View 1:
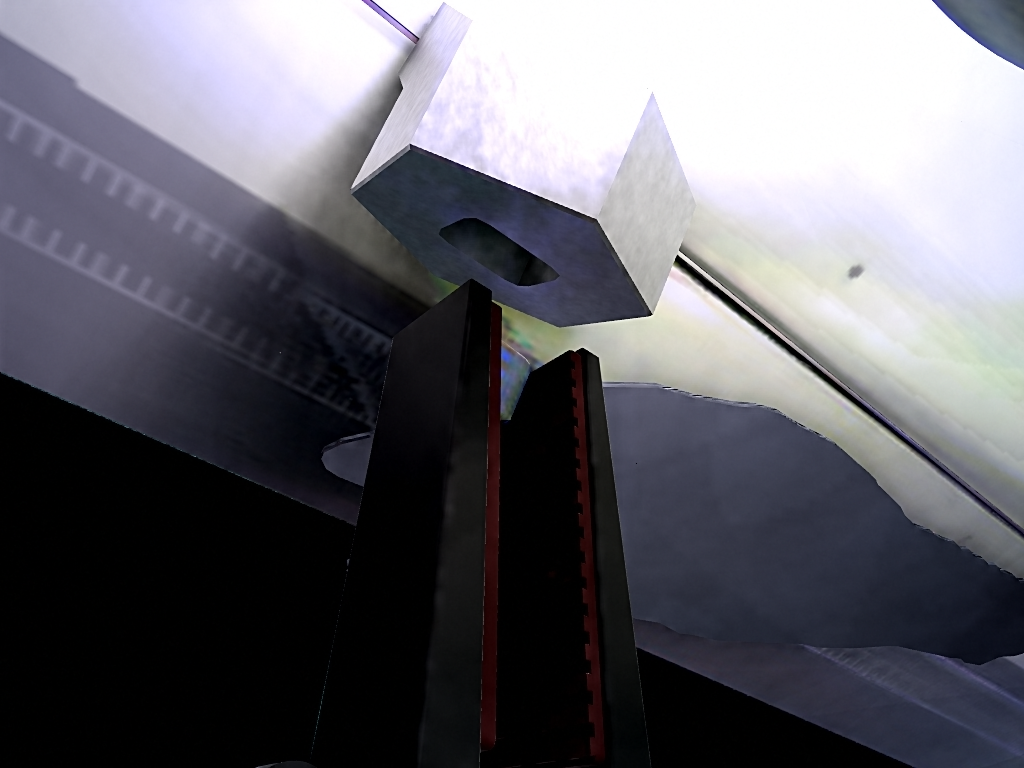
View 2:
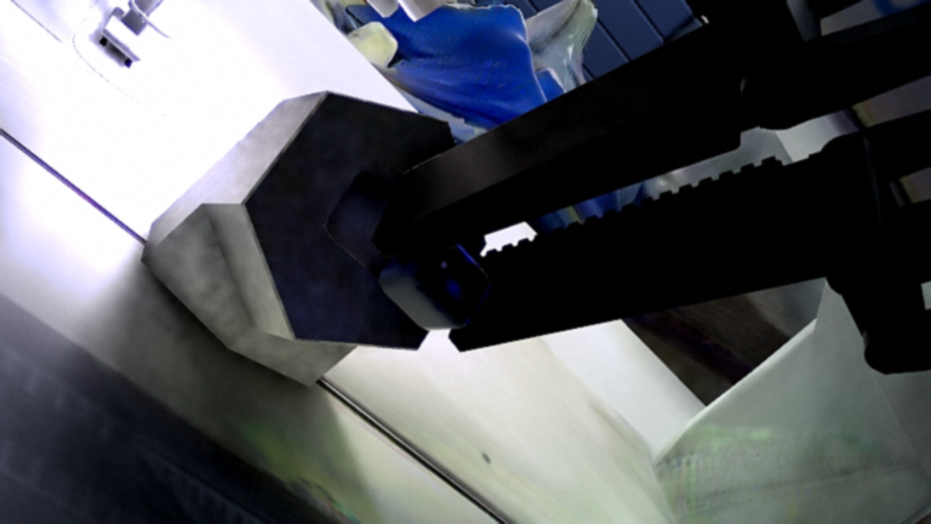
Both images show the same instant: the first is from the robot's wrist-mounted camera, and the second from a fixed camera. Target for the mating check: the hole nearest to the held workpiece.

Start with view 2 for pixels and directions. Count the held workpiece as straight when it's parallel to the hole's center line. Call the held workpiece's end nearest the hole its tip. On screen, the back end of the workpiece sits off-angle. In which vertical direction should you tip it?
Down

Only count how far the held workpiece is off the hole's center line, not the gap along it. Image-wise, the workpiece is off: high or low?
Low

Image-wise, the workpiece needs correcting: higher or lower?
Higher

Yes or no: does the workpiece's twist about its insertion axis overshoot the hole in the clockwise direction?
Yes

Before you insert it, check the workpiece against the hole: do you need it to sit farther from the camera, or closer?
Closer

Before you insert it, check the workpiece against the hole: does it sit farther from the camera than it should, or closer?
Farther

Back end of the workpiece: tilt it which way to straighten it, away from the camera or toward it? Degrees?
Toward the camera, 2°

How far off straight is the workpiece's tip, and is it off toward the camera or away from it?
2°, toward the camera
